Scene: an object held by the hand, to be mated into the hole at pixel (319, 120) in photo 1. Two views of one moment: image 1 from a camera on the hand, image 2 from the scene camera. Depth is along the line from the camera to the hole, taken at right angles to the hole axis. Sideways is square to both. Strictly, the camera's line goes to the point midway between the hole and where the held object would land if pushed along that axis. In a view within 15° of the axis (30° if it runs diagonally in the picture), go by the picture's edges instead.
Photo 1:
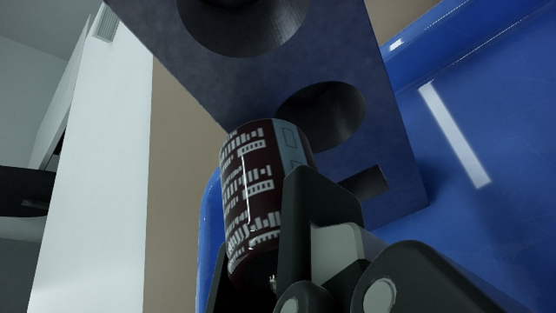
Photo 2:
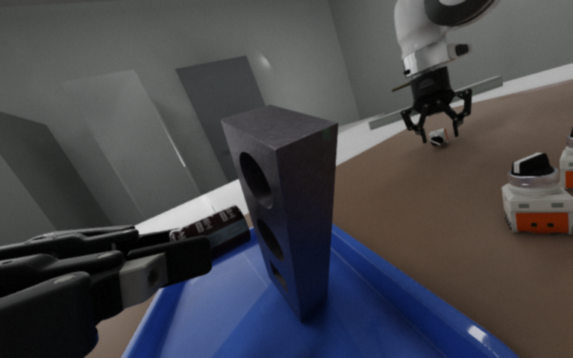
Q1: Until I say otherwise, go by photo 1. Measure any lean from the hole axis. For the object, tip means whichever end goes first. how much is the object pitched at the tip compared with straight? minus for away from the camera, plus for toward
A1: -5°
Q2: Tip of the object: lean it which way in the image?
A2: Left
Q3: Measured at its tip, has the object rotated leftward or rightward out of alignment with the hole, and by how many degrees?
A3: Rightward, 2°
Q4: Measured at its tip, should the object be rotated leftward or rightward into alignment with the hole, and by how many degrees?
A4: Leftward, 2°
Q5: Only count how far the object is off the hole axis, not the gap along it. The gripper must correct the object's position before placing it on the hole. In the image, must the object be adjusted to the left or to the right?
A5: To the right
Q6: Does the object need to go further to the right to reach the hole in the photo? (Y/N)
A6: Y
